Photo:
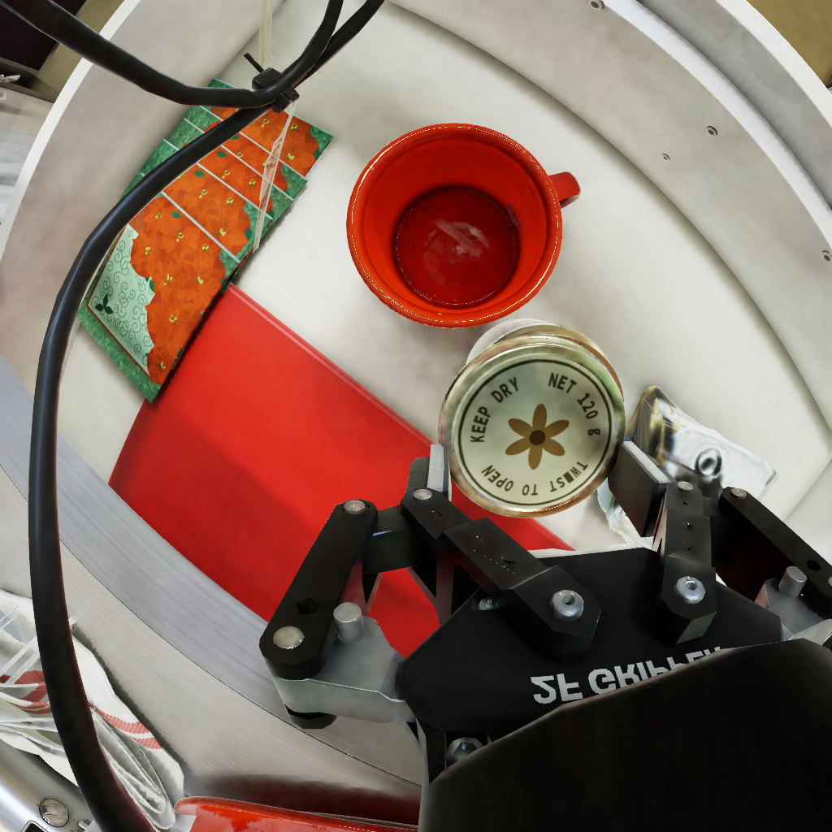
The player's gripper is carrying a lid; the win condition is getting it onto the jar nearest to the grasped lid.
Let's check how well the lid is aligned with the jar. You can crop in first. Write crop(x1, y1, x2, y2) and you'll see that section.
crop(370, 180, 770, 580)
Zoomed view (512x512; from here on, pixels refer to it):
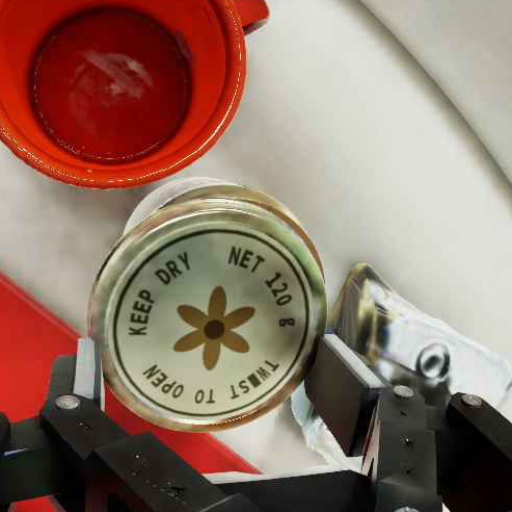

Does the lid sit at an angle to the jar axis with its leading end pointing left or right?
left

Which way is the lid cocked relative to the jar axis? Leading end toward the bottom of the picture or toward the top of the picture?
up

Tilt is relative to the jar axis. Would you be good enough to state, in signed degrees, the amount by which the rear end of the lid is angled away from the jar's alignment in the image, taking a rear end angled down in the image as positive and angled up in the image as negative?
+4.8°

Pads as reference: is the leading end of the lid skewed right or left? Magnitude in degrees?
0.0°

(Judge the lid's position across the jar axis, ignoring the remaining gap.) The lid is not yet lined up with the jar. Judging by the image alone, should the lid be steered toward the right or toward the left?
Toward the right

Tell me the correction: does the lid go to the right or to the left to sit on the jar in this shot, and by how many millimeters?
To the right, 11 millimeters

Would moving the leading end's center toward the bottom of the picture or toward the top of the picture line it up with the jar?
up

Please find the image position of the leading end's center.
[209, 318]

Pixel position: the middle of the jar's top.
[232, 300]

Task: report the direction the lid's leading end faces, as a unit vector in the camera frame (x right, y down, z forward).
[0.06, -0.35, 0.94]

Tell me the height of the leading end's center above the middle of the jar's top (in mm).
17 mm

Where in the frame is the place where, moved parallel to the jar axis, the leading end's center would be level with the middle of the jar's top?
[200, 304]

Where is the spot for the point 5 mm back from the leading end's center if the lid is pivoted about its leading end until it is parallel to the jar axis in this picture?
[211, 323]

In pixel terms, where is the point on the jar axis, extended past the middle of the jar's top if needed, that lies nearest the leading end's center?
[243, 314]
